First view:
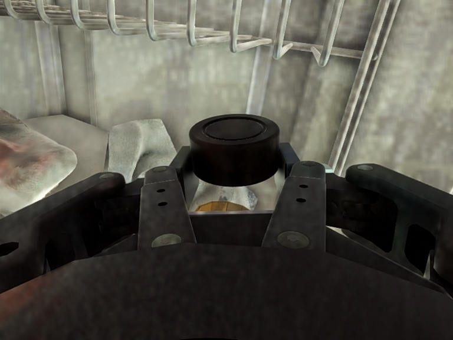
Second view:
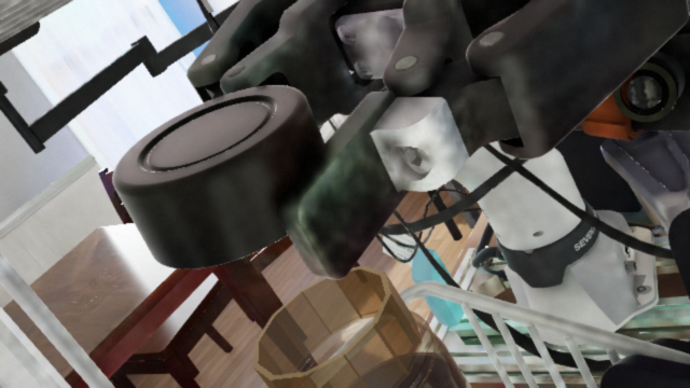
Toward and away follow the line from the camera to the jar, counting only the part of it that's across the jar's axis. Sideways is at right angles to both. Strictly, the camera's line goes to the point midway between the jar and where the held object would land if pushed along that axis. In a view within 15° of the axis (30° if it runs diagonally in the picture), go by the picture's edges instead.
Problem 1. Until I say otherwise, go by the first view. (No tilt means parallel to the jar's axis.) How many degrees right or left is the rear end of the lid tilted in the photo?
10° left.

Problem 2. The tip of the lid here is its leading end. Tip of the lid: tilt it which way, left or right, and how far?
10° to the left

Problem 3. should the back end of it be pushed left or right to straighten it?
right

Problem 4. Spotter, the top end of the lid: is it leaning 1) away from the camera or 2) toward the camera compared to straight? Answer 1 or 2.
2

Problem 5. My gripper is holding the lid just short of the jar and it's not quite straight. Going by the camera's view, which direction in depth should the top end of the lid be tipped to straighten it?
Away from the camera

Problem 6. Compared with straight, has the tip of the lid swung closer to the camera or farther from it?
farther
